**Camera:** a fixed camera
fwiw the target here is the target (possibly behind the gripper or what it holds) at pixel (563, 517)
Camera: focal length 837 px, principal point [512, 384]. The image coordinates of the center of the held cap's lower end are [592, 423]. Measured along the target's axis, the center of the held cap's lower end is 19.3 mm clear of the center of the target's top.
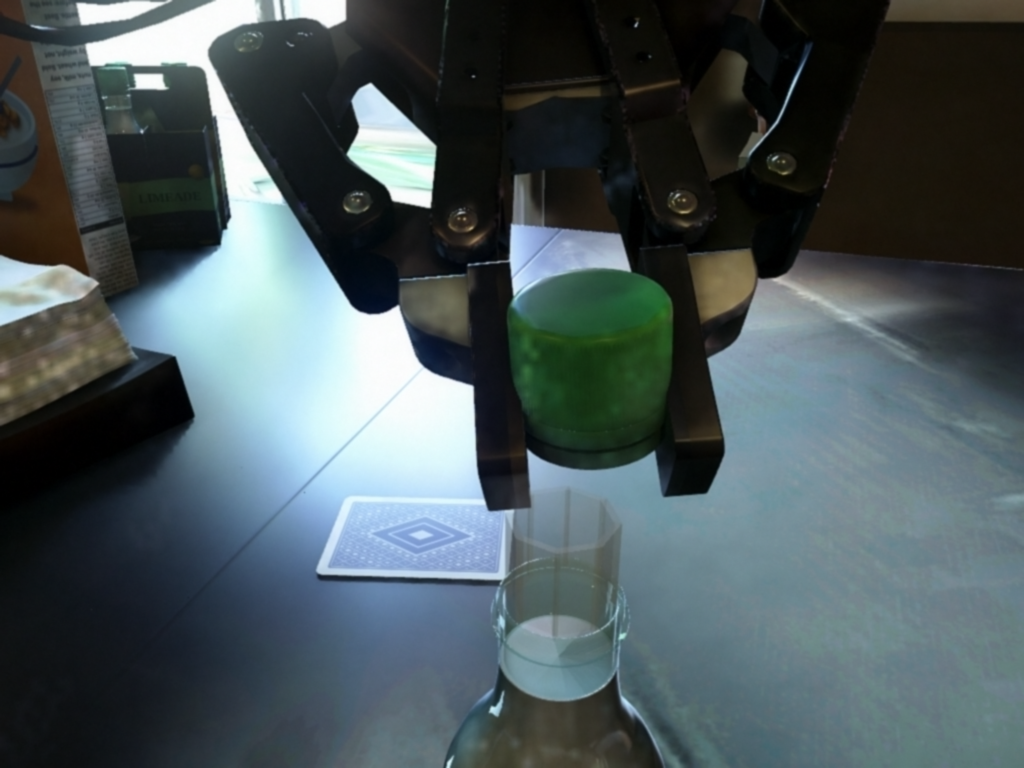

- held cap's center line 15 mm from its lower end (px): [589, 345]
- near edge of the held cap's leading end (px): [592, 471]
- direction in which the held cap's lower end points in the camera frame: [0.08, 0.84, 0.54]
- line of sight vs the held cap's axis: 54°
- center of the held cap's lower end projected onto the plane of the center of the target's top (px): [587, 519]
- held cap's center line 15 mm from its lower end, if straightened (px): [595, 340]
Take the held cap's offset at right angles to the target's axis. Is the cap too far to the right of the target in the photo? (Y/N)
Y
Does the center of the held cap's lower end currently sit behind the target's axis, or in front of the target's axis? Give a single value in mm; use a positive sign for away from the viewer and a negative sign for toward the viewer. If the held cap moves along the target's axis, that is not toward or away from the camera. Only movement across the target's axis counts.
0
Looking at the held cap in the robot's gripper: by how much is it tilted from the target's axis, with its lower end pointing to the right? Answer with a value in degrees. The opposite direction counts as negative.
4
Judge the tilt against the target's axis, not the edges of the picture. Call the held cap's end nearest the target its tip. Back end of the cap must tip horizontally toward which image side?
Right
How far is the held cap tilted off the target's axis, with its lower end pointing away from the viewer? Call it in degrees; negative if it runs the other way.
6
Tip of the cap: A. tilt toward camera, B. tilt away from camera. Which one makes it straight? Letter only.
A
